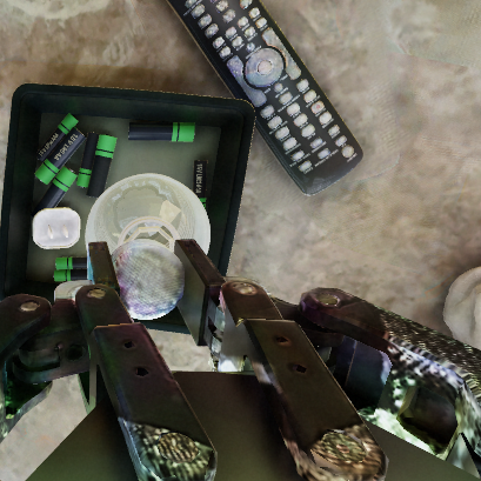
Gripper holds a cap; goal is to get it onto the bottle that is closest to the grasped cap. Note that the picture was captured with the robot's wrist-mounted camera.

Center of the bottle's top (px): (150,252)
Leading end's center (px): (141,275)
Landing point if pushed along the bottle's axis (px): (139,259)
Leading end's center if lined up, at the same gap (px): (153,267)
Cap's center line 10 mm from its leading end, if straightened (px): (141,282)

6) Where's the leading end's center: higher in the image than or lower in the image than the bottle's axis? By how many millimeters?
Lower, 3.0 mm

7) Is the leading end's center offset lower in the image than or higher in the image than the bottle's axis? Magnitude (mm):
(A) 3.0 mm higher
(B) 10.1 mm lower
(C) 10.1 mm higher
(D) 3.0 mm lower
D

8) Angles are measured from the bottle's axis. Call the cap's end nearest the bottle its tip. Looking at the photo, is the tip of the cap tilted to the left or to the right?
To the left.

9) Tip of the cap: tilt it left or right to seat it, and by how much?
Right by 10°
